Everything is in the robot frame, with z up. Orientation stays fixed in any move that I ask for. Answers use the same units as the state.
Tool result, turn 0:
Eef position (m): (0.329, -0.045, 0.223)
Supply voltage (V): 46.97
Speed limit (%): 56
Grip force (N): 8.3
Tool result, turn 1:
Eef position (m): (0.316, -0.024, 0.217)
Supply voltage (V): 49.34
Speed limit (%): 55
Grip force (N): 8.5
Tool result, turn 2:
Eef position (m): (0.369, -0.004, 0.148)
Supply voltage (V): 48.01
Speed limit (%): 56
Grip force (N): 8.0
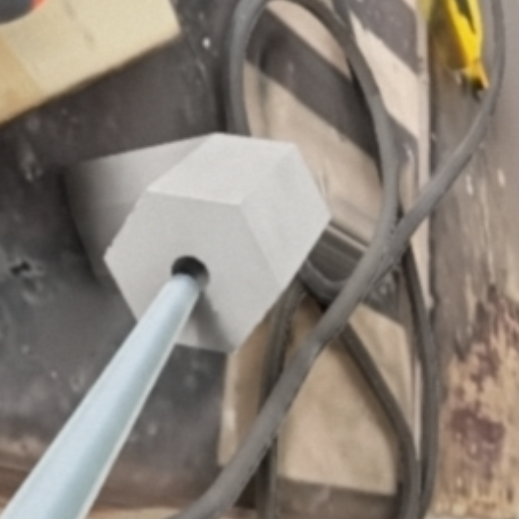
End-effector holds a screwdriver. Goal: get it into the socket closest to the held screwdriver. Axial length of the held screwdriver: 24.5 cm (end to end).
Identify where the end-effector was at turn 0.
(0.329, -0.045, 0.223)

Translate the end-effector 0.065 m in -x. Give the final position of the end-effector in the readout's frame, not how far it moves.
(0.304, -0.004, 0.148)

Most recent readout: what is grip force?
8.0 N
